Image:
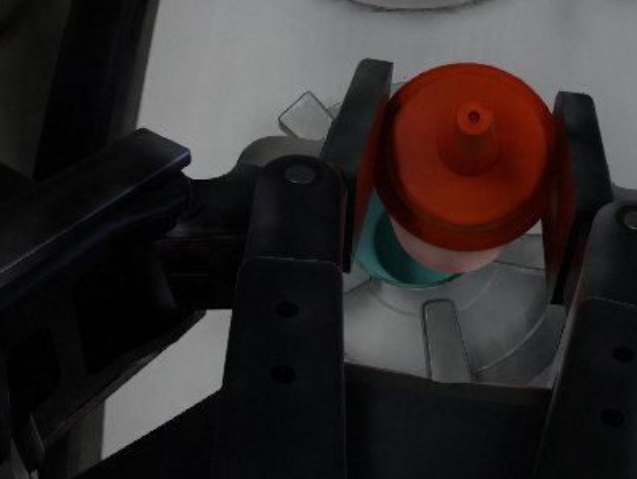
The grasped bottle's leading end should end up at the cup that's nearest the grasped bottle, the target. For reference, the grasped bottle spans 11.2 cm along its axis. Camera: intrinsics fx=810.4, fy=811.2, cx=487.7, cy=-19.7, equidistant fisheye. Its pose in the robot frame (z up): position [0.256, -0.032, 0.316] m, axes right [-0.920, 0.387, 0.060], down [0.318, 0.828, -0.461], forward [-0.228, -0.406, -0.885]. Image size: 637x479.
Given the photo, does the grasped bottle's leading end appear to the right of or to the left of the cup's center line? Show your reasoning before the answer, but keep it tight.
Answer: Leading end at (453, 212), cup at (416, 206)
Gap along the axis ≈ 7.9 mm
Pushed straight in, it lands at (453, 217)
Its miss has a component of 37.4 px right
Scale that way ≈ 3.43 px/mm
Offset = 37.4 / 3.43 = 10.9 mm
Final answer: right
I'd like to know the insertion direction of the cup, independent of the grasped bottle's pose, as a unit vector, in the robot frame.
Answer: [0.00, 0.00, -1.00]
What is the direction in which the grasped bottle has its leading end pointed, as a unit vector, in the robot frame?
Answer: [-0.02, -0.07, -1.00]
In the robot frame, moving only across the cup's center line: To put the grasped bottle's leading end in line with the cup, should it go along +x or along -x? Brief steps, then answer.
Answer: Move right ≈ -10.9 mm, along [-0.92, 0.39, 0.00]
Move toward the bottom of the picture ≈ -3.2 mm, along [0.39, 0.92, 0.00]
x: -10.9 × -0.92 + -3.2 × 0.39 = 8.8 mm
Final answer: +x
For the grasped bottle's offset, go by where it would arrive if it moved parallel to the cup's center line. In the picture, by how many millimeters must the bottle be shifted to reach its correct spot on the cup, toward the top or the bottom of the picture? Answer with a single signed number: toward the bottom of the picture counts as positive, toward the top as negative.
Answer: -3.2 mm
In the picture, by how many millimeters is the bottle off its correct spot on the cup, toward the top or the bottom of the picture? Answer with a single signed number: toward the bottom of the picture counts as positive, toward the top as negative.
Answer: +3.2 mm
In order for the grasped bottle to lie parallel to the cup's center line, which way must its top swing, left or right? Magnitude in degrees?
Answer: 1° left
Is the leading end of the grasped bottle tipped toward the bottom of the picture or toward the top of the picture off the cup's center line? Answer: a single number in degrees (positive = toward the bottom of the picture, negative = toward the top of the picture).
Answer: -4
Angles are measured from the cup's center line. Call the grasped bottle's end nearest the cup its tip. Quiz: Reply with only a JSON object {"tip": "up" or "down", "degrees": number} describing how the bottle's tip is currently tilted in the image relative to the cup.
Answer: {"tip": "up", "degrees": 4}
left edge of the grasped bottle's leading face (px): (391, 210)
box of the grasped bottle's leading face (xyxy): [391, 151, 515, 273]
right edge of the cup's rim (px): (495, 207)
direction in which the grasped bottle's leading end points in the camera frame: [-0.07, 0.40, 0.92]
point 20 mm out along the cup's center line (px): (414, 191)
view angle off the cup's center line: 12°
